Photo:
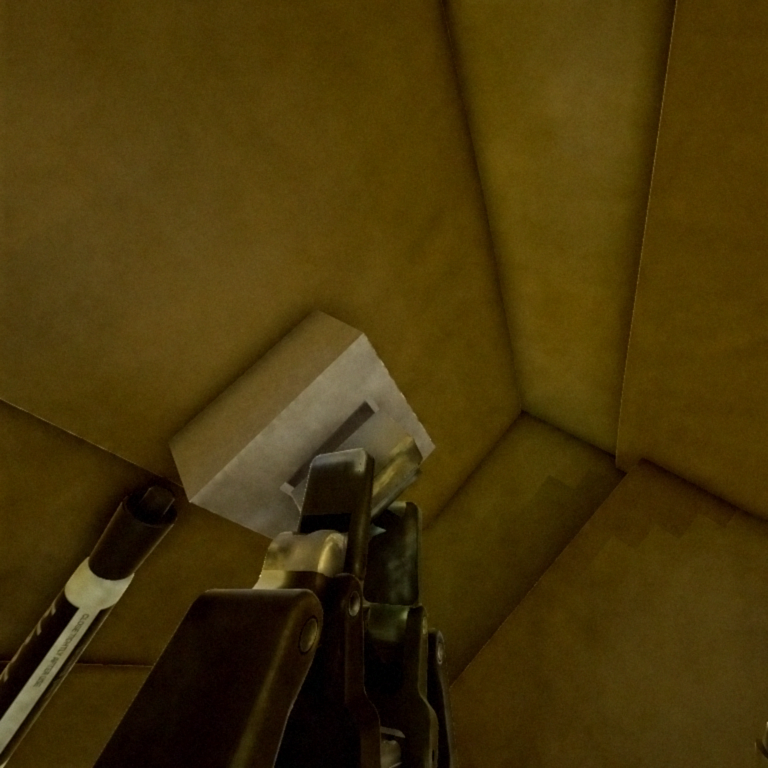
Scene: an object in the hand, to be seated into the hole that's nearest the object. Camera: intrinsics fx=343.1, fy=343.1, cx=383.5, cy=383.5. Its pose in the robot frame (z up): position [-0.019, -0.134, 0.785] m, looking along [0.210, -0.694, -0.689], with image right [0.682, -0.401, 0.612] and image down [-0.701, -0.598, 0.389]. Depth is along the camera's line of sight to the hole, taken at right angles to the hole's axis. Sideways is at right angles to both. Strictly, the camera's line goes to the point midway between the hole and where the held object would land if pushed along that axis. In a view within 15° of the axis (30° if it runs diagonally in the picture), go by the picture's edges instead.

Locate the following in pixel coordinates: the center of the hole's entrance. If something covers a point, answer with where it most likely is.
(354, 466)

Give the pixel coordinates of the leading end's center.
(361, 472)

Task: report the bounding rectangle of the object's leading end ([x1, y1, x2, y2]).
[288, 407, 416, 528]

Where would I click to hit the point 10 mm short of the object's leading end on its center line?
(375, 489)

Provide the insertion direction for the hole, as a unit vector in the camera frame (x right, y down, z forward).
[-0.61, -0.39, 0.69]

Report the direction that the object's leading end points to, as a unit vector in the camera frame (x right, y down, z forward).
[-0.57, -0.45, 0.69]

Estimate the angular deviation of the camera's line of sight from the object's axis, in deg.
54

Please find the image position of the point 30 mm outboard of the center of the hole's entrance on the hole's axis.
(403, 516)

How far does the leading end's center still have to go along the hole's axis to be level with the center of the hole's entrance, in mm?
2.3 mm

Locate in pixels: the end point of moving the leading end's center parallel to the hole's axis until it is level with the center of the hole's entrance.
(357, 469)

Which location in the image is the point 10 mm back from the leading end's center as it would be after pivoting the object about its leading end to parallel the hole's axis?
(376, 487)

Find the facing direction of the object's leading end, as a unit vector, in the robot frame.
[0.07, 0.02, -1.00]

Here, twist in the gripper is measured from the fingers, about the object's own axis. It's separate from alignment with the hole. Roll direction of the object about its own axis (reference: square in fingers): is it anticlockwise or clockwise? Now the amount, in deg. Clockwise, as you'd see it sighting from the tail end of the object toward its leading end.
0 degrees

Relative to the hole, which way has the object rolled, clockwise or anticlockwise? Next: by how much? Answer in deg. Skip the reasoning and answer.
0 degrees

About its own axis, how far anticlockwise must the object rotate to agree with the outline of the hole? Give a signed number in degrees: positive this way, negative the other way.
0

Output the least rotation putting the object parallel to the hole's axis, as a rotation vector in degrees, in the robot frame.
[-1, 4, 0]

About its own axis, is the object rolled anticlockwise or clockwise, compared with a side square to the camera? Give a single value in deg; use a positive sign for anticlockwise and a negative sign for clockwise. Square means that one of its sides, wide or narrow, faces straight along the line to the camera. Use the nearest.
4

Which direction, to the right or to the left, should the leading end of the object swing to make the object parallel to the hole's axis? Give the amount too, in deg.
4 degrees left

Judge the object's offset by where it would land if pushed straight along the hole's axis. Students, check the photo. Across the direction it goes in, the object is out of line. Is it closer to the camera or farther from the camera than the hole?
Farther

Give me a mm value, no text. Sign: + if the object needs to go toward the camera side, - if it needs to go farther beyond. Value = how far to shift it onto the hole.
2.7

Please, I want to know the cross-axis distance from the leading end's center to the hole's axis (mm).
2.7
